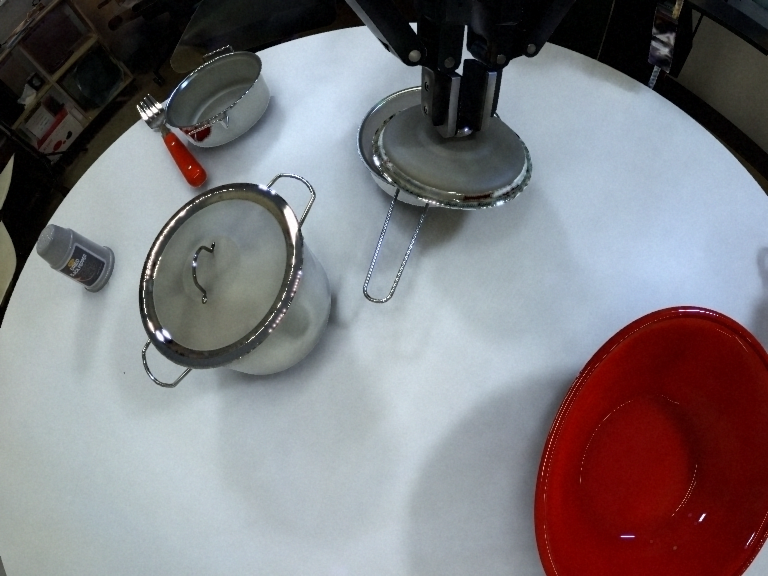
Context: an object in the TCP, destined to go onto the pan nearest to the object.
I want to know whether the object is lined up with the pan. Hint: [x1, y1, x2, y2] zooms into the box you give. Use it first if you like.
[320, 20, 650, 350]
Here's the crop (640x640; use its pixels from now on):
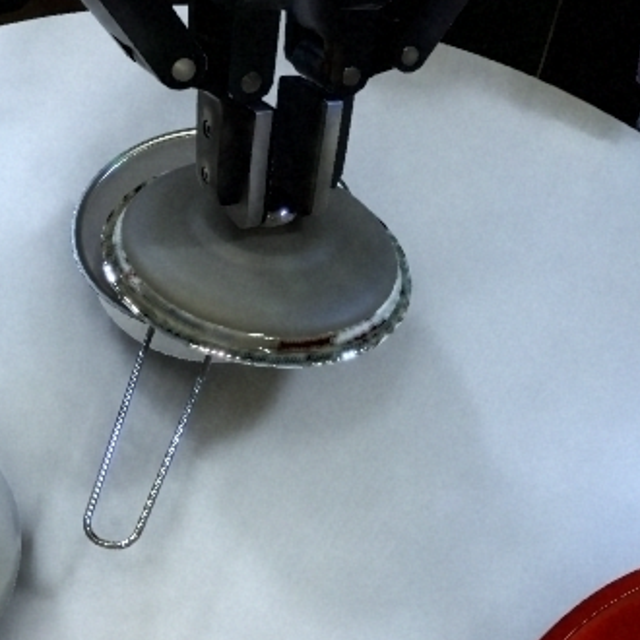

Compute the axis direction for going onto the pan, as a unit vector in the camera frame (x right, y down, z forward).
[0.15, 0.33, 0.93]

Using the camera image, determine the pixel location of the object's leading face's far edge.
[250, 165]

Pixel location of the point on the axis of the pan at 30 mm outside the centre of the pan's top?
[209, 152]

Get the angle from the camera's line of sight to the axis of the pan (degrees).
43

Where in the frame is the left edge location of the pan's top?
[70, 223]

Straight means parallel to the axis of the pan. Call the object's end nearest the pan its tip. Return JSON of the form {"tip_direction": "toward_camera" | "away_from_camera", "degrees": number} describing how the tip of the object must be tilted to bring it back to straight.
{"tip_direction": "away_from_camera", "degrees": 10}

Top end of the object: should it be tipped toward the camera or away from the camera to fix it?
toward

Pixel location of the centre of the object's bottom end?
[259, 249]

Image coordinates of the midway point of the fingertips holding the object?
[268, 208]

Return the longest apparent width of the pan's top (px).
291

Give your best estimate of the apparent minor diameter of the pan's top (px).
208

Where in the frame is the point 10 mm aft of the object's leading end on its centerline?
[264, 224]

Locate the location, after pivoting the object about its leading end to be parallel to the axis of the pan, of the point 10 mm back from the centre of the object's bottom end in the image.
[259, 227]

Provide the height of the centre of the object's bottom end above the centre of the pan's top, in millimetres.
13

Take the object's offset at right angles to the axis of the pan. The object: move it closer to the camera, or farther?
Farther

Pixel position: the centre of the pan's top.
[214, 216]

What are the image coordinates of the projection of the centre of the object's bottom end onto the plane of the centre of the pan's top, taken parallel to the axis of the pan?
[258, 276]

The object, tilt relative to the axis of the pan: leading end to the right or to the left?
left

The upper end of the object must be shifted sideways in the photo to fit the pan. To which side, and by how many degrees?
Left, 8°

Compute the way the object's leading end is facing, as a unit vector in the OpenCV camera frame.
[-0.01, 0.48, 0.88]

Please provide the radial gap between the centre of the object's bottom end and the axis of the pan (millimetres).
30
